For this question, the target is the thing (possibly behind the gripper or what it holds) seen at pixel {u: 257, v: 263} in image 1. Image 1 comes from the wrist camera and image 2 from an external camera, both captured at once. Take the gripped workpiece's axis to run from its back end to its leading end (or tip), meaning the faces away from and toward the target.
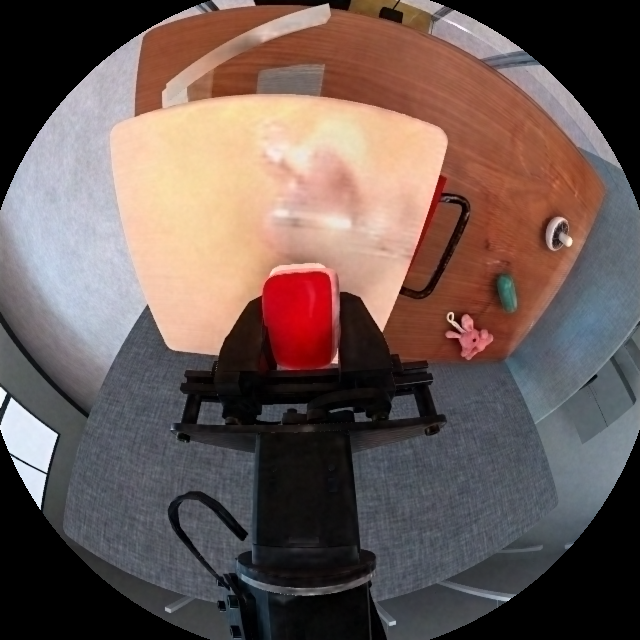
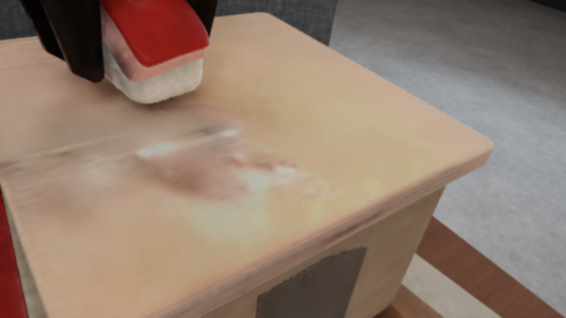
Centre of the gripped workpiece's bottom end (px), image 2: (138, 68)
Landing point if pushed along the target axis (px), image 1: (302, 296)
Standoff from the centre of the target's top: 6.3 mm
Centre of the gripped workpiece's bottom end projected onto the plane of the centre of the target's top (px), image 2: (139, 83)
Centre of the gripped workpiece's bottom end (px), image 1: (302, 304)
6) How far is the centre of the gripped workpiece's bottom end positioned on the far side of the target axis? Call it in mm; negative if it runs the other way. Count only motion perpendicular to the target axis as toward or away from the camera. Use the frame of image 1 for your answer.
16.2
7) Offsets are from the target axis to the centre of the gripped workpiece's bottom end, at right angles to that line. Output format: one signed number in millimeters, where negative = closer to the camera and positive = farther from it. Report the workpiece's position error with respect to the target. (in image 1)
16.2
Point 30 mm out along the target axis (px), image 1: (244, 302)
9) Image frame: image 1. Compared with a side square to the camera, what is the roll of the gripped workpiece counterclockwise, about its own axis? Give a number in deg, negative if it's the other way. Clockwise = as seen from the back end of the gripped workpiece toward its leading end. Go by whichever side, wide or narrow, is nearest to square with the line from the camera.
6.3
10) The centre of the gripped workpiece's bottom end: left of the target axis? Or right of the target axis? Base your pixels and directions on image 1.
Right
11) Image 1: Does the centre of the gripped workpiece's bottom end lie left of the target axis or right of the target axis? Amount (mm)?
25.7 mm right
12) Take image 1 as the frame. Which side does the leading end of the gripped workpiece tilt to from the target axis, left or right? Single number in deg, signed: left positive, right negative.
-1.4
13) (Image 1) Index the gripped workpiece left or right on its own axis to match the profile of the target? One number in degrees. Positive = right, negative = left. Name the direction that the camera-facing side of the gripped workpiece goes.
8.8
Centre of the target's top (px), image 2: (218, 92)
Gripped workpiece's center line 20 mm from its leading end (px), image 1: (301, 329)
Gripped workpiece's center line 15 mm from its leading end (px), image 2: (136, 30)
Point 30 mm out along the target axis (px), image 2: (221, 15)
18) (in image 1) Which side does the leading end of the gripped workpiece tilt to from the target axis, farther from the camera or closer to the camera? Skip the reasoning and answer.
Farther
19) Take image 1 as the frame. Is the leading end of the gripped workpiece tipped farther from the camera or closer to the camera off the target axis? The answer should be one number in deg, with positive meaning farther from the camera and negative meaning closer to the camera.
5.1
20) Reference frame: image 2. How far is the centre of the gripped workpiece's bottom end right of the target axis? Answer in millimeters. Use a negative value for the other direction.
-29.6
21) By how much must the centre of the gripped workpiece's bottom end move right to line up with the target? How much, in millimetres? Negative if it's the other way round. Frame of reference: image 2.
29.6
